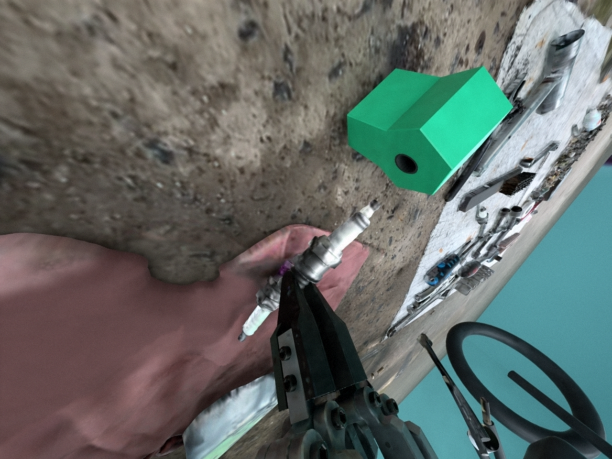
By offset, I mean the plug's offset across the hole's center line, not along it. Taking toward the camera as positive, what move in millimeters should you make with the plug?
-6.2 mm

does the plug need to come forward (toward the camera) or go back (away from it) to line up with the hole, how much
back, 6.2 mm

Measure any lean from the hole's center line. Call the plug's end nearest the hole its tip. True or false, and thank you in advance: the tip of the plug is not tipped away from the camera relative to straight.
True

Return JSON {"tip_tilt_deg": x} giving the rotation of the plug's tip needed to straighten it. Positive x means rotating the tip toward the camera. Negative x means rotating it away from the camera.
{"tip_tilt_deg": -11}

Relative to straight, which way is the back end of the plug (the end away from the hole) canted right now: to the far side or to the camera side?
Far side

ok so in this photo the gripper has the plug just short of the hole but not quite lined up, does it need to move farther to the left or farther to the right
farther to the left

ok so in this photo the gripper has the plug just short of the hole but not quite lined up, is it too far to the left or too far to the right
too far to the right

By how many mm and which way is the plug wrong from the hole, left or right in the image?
3.9 mm right
